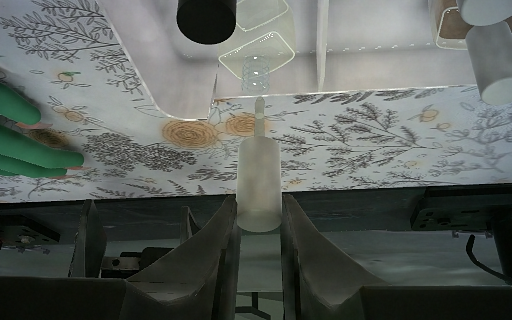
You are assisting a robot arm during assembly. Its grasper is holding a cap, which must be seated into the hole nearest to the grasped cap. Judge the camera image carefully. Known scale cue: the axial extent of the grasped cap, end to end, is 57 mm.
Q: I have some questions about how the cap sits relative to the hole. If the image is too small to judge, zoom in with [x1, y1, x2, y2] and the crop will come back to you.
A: [200, 50, 320, 170]
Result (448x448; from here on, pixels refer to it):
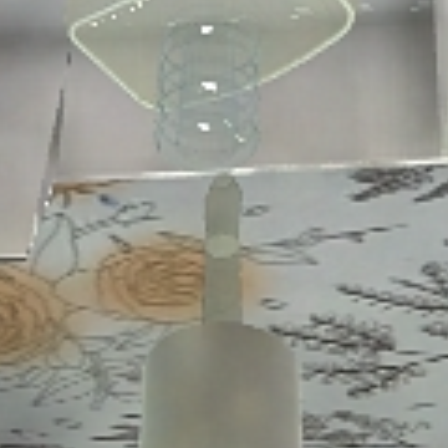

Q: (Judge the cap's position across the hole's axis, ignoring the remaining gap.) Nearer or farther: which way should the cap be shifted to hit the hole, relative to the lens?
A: Nearer

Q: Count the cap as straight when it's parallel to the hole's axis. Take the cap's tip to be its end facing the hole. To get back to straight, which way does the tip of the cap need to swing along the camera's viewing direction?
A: Toward the camera
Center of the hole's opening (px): (206, 146)
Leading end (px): (223, 179)
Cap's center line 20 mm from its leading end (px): (221, 317)
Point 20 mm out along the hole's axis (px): (202, 301)
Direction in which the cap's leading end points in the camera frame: [0.01, -0.79, 0.61]
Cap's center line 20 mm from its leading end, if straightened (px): (219, 336)
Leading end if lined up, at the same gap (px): (206, 167)
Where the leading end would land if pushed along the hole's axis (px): (223, 158)
